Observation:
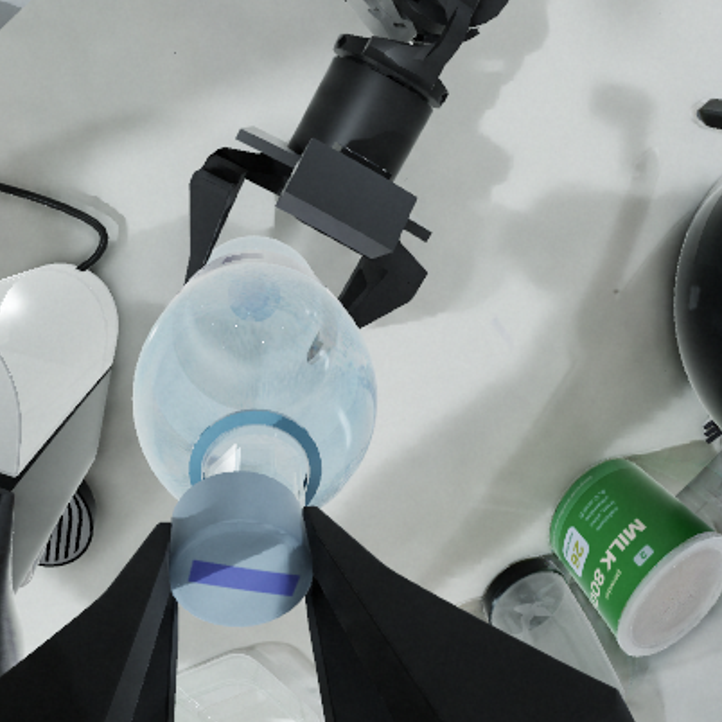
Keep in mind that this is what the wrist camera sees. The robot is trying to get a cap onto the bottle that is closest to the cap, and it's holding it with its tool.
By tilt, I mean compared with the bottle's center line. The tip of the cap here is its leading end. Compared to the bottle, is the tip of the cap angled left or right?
Left.
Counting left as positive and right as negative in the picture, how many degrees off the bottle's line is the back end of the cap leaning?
-4.3°
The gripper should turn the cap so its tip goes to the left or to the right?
So the tip goes to the right.
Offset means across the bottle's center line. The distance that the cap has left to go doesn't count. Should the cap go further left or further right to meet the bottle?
right
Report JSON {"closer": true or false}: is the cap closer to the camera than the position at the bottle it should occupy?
{"closer": false}
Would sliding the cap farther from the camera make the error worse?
Yes
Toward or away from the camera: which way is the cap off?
Away from the camera
